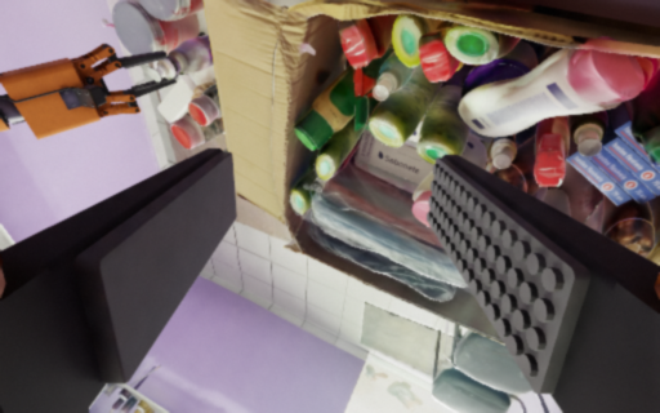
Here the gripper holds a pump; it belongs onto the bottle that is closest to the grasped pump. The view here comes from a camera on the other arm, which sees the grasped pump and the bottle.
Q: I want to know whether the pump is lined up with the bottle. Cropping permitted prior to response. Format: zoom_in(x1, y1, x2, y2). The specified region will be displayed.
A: zoom_in(110, 0, 240, 130)
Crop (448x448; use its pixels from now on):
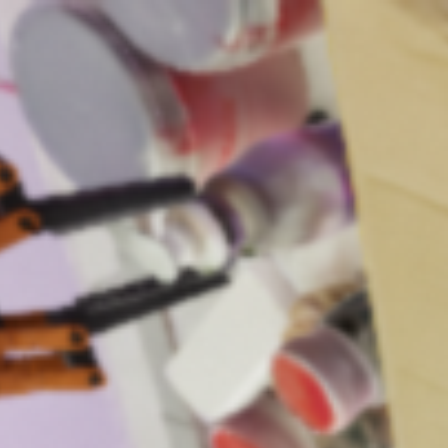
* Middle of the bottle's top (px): [214, 225]
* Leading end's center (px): [202, 232]
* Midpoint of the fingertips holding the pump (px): [202, 230]
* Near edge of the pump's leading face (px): [220, 225]
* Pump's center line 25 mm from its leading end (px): [159, 253]
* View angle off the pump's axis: 56°
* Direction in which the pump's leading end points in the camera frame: [0.48, -0.62, 0.63]
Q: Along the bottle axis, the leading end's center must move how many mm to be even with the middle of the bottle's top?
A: Can't tell exactly from this far: roughly 0 to 47 mm. A closer look would settle it.
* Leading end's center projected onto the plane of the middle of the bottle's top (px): [215, 227]
